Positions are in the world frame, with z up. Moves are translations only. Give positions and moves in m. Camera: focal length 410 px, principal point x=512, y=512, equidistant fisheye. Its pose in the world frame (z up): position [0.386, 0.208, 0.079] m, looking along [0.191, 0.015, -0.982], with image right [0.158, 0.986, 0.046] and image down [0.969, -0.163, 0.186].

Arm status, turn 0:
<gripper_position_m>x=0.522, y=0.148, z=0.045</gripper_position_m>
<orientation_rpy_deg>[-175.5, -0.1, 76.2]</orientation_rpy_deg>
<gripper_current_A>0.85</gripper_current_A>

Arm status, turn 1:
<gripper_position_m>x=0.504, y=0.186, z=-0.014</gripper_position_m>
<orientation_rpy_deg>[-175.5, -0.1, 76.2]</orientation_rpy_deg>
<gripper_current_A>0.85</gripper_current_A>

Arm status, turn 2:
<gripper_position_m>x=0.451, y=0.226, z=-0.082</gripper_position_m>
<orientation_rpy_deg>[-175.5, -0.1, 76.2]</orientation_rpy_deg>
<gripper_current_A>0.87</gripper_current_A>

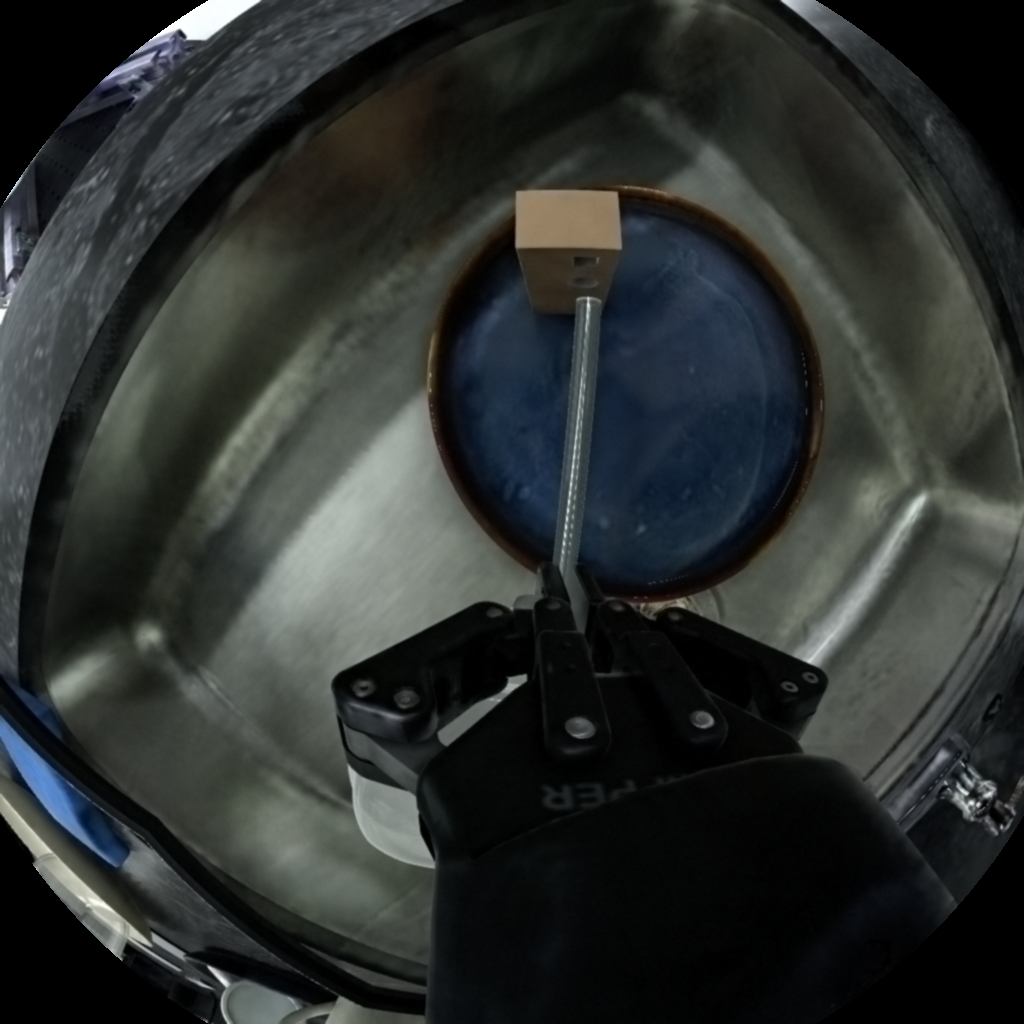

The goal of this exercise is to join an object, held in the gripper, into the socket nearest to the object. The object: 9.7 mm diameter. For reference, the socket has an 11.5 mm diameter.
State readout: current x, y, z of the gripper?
x=0.451, y=0.226, z=-0.082
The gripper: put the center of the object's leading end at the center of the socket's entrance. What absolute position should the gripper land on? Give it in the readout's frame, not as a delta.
x=0.444, y=0.225, z=-0.080
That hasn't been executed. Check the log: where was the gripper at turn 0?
x=0.522, y=0.148, z=0.045
